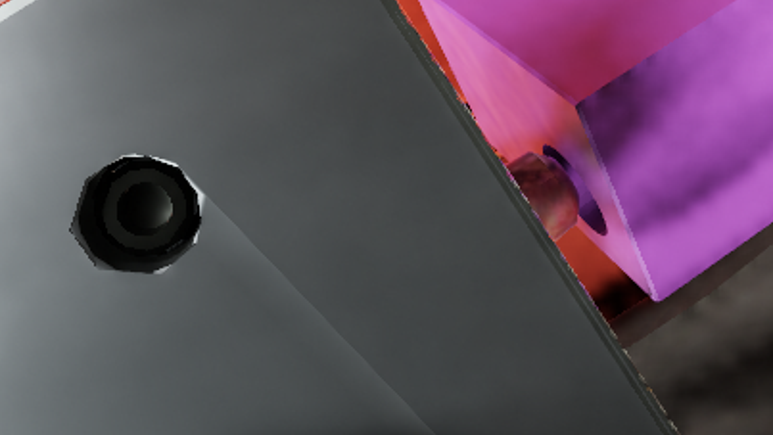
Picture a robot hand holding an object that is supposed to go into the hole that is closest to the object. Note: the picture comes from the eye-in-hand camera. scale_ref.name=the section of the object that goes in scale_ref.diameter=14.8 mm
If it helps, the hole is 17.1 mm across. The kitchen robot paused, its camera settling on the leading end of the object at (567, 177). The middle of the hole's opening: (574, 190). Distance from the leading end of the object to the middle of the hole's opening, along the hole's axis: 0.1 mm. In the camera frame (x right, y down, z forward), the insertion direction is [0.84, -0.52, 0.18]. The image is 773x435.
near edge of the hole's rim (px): (584, 183)
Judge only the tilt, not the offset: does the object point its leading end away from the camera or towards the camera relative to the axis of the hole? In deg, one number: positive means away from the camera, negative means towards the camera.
-1
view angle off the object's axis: 79°
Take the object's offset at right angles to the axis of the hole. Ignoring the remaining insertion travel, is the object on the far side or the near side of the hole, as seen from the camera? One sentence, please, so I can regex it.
It is on the near side.
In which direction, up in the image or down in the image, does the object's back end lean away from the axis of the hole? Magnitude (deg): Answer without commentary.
0°
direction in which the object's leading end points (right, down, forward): [0.84, -0.52, 0.16]
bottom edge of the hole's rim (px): (605, 236)
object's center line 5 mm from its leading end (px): (541, 194)
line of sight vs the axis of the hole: 77°
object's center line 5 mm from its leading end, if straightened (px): (541, 194)
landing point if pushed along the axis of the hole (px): (568, 176)
